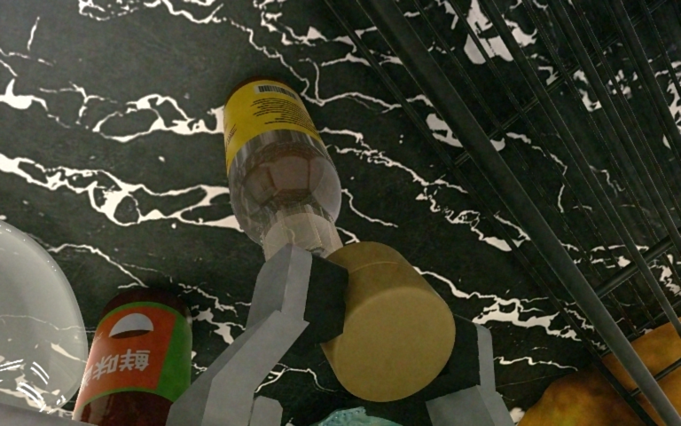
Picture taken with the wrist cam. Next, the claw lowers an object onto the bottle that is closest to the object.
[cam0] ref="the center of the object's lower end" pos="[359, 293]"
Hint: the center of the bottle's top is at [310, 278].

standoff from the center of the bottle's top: 14 mm
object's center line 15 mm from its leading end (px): [379, 322]
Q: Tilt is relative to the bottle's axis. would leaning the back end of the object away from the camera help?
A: yes
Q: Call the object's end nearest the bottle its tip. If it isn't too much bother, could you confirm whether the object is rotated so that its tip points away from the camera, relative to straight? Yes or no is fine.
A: Yes
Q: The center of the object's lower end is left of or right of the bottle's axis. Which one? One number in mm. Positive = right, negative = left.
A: 11
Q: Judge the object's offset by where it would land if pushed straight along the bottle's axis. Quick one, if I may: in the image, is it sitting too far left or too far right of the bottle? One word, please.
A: right
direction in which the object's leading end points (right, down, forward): [-0.28, -0.33, 0.90]
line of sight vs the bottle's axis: 35.7°
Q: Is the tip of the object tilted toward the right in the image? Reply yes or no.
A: no
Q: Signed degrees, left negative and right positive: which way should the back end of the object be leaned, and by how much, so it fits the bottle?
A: -6.6°
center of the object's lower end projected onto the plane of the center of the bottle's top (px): [348, 264]
